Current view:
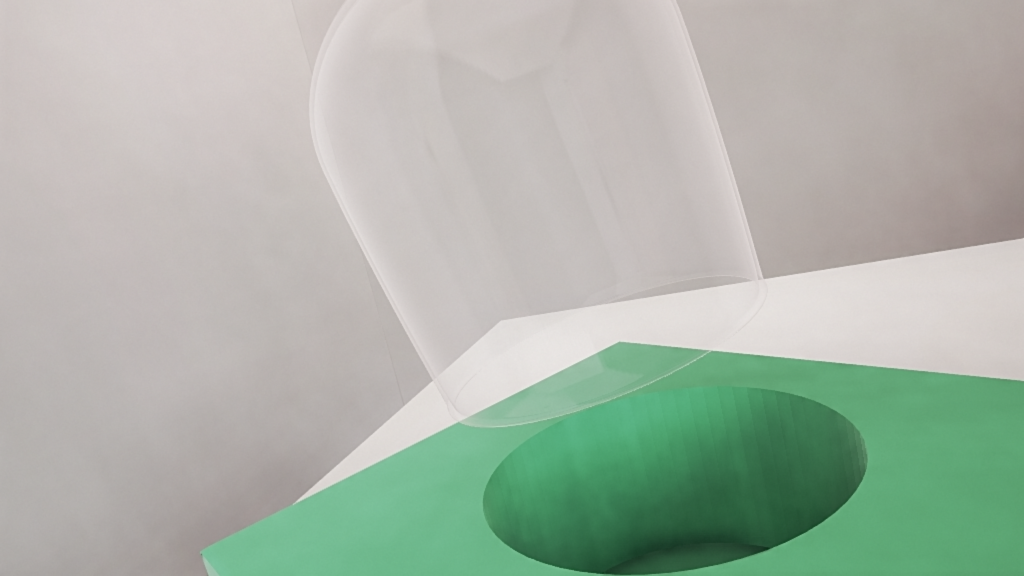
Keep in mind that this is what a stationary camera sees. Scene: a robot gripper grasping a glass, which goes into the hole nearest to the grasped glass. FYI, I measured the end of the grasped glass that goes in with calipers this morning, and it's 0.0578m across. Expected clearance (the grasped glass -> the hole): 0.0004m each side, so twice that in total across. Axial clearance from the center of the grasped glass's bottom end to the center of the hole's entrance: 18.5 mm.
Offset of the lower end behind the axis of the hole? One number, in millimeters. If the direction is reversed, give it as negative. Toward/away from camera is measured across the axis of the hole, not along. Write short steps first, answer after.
Lower end at x=602, y=344, hole at x=662, y=459
Gap along the axis ≈ 18.5 mm
Pushed straight in, it lands at x=625, y=447
Its miss has a component of 18.8 px away from the viewer
Scale that way ≈ 2.73 px/mm
Offset = 18.8 / 2.73 = 6.9 mm
=> 6.9
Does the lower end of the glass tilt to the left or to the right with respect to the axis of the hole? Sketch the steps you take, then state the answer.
Lower end at x=602, y=344
50 mm back along its center line: x=481, y=51
If it were straight, that would be at x=531, y=32
The difference has a component of 53.9 px to the left
At about 6.58 px/mm, that's 53.9 / 6.58 = 8.2 mm
Its rear end leans asin(8.2 / 50) = 9° that way, so its lower end points to the right
=> Right
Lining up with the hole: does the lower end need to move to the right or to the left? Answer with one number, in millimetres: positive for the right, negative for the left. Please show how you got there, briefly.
Lower end at x=602, y=344, hole at x=662, y=459
Gap along the axis ≈ 18.5 mm
Pushed straight in, it lands at x=625, y=447
Its miss has a component of 33.6 px to the left
Scale that way ≈ 6.18 px/mm
Offset = 33.6 / 6.18 = 5.4 mm
=> 5.4
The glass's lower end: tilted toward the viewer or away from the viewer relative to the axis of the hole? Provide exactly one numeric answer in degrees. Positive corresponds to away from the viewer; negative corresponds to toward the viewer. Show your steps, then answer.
If it were straight, the glass would be seen about 73° from end-on
It's seen about 75° from end-on
Its rear end leans 75 - 73 = 2° away from the viewer, so its lower end points toward the viewer
=> -2
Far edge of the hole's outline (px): x=644, y=394
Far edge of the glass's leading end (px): x=597, y=307
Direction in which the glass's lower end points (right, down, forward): [0.39, 0.91, 0.14]
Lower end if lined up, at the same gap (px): x=638, y=349
